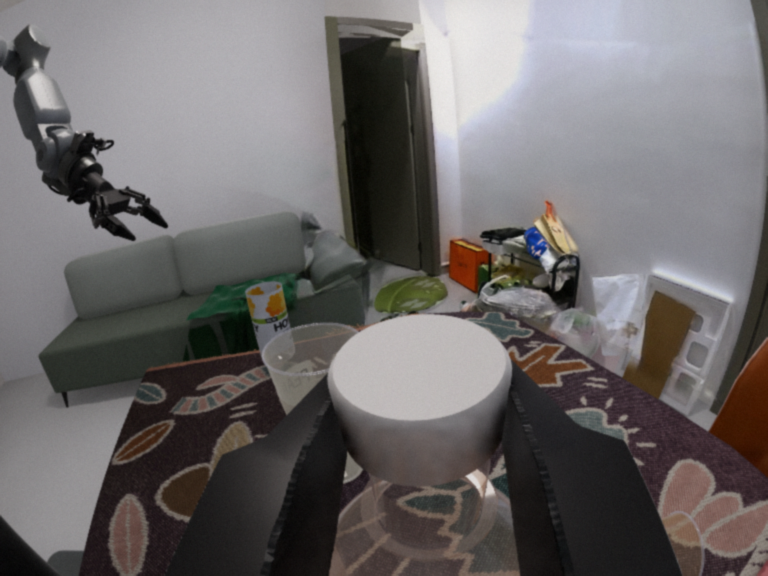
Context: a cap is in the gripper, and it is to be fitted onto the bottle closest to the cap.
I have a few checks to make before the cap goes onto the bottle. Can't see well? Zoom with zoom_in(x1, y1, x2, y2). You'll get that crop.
zoom_in(260, 226, 610, 576)
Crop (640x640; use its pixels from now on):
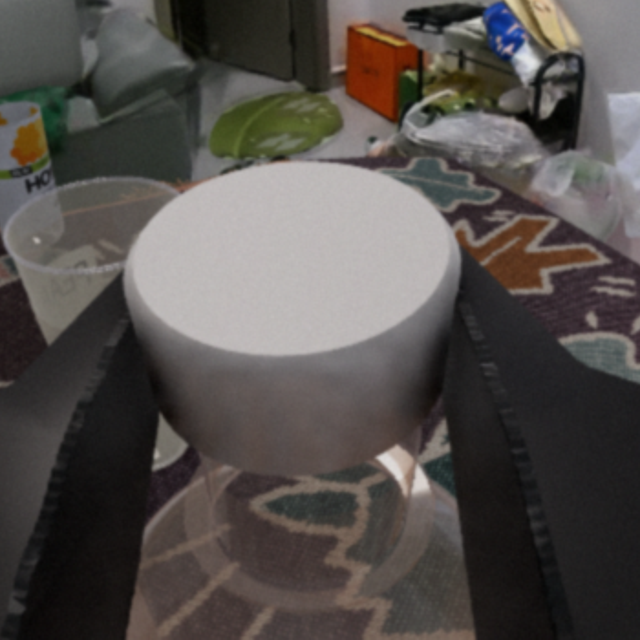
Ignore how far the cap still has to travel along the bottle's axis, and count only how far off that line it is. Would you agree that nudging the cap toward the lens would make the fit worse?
Yes
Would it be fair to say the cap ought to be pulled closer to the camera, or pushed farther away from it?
pushed
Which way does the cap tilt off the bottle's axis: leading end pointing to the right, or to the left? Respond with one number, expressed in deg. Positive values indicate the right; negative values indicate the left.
1
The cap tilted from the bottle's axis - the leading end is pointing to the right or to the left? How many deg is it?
Right, 1 degree
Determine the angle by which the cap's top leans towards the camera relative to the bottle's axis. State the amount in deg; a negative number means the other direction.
4
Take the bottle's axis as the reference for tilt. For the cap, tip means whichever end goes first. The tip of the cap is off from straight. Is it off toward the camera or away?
away
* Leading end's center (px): (297, 352)
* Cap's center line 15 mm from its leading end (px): (290, 244)
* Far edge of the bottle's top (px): (309, 409)
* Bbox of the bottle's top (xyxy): [183, 409, 436, 606]
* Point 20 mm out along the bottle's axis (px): (310, 409)
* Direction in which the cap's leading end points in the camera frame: [0.11, 0.90, 0.42]
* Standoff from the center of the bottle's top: 33.5 mm
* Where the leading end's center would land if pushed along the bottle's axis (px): (300, 519)
